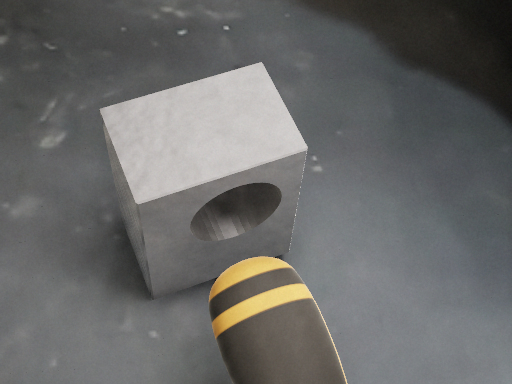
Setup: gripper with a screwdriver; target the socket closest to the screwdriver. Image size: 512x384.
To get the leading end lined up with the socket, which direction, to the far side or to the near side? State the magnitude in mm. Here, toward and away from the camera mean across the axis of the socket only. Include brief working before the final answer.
Leading end at (242,263), socket at (236,212)
Gap along the axis ≈ 25.8 mm
Pushed straight in, it lands at (212,196)
Its miss has a component of 24.8 px to the near side
Scale that way ≈ 1.41 px/mm
Offset = 24.8 / 1.41 = 17.6 mm
Answer: 17.6 mm to the far side
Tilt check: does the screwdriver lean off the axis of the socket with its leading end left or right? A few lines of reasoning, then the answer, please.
Leading end at (242,263)
30 mm back along its center line: (278,354)
If it were straight, that would be at (280,350)
The difference has a component of 3.9 px left
At about 3.42 px/mm, that's 3.9 / 3.42 = 1.1 mm
Its rear end leans asin(1.1 / 30) = 2° that way, so its leading end points right
Answer: Right
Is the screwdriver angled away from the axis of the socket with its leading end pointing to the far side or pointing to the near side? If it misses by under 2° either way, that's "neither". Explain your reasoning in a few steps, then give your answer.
Leading end at (242,263)
30 mm back along its center line: (278,354)
If it were straight, that would be at (280,350)
The difference has a component of 4.7 px to the far side
At about 1.0 px/mm, that's 4.7 / 1.0 = 4.7 mm
Its rear end leans asin(4.7 / 30) = 9° that way, so its leading end points to the near side
Answer: Near side
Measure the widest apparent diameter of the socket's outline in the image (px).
99
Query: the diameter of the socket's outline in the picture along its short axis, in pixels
45
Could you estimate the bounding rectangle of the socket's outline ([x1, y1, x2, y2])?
[190, 182, 281, 240]
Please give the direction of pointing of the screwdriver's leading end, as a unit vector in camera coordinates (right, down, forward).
[-0.37, -0.87, 0.33]
